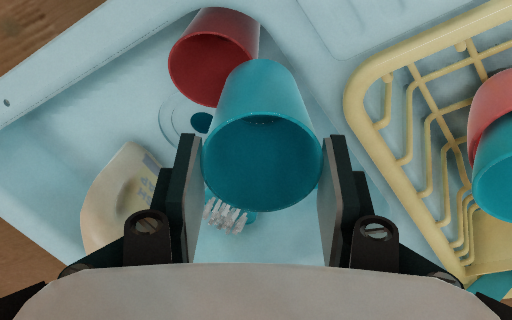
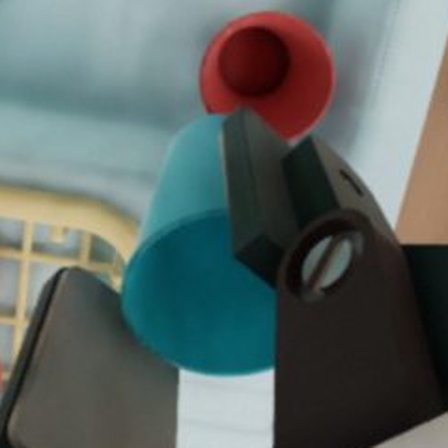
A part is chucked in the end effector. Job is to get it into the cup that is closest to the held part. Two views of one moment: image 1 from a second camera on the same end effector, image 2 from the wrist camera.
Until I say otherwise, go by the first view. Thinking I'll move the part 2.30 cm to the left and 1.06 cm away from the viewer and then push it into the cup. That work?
Not yet. Swing the part's rear end 5 degrees to the left and 11 degrees away from the viewer, pivoting on its leading end. Then make that move, and guide it straight in.
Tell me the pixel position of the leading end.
(260, 92)
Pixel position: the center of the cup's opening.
(211, 72)
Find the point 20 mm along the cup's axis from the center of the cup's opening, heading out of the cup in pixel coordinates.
(202, 98)
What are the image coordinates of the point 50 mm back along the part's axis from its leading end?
(261, 160)
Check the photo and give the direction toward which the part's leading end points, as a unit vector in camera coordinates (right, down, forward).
[0.00, -0.57, 0.82]
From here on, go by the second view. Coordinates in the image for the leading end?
(221, 163)
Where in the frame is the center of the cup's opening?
(267, 80)
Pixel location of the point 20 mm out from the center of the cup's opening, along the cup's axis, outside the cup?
(274, 91)
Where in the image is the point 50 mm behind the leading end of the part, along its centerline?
(229, 288)
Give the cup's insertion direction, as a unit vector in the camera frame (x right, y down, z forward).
[0.01, -0.24, 0.97]
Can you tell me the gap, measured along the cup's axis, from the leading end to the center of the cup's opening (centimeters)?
1.82 cm
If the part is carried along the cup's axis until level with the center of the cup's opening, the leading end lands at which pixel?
(220, 146)
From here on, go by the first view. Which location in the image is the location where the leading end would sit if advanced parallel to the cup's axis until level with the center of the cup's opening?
(265, 68)
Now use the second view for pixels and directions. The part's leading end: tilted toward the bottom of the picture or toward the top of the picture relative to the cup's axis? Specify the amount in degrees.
up, 12 degrees
